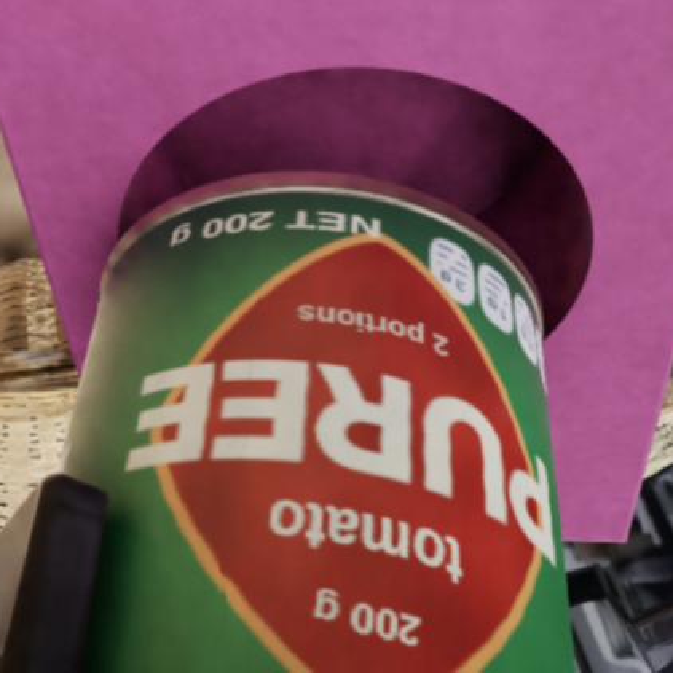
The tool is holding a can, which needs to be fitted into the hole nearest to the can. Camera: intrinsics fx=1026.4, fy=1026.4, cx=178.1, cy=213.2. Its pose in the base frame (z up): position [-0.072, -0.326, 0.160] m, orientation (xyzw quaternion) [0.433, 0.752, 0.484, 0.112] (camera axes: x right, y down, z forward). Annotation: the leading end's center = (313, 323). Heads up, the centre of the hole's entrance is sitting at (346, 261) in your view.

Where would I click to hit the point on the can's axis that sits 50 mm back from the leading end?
(289, 654)
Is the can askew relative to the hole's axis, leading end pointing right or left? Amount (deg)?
right, 2°
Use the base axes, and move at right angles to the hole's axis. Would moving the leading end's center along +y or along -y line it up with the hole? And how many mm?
-y, 2.3 mm
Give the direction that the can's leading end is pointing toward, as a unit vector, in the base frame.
[-0.09, 0.42, -0.90]
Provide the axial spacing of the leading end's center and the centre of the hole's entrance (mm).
4.4 mm
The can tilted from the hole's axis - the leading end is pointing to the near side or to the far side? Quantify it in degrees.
near side, 5°
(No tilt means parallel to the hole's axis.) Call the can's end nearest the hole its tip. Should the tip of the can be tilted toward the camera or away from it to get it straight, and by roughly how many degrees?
Away from the camera, 5°
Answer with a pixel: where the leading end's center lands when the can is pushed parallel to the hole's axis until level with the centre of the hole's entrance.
(314, 302)
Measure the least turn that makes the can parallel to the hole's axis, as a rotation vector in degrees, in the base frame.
[2, -5, -2]
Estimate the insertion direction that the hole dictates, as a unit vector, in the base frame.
[0.00, 0.45, -0.89]
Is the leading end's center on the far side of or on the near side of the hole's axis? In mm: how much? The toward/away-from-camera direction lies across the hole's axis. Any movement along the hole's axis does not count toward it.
far side, 9.1 mm
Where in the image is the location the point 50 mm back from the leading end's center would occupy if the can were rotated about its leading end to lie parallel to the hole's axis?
(304, 640)
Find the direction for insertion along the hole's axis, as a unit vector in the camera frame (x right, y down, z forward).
[0.12, -0.67, 0.74]
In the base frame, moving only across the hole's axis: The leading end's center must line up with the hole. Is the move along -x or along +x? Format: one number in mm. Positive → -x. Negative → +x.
10.0
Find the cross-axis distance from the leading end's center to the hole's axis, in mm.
10.3 mm
